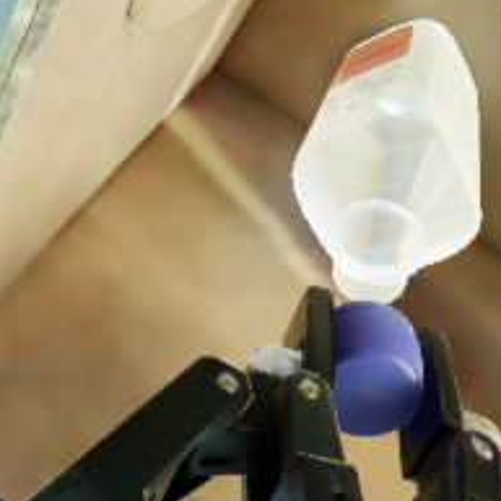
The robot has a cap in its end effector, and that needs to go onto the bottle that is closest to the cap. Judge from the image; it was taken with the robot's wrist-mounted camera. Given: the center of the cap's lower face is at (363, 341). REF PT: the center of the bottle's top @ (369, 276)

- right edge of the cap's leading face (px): (414, 348)
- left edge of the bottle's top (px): (333, 268)
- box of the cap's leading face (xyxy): [311, 298, 415, 382]
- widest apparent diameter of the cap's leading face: 104 px
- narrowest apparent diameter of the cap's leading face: 84 px
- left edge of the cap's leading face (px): (311, 335)
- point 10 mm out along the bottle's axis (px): (365, 296)
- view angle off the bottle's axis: 37°
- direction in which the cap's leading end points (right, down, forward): [0.01, -0.39, 0.92]
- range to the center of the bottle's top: 22.7 cm
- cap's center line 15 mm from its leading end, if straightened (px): (355, 380)
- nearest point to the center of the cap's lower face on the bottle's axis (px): (357, 333)
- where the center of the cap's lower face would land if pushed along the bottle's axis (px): (374, 284)
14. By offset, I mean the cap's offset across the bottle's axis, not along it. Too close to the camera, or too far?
Too far.
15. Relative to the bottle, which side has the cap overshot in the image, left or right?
Right
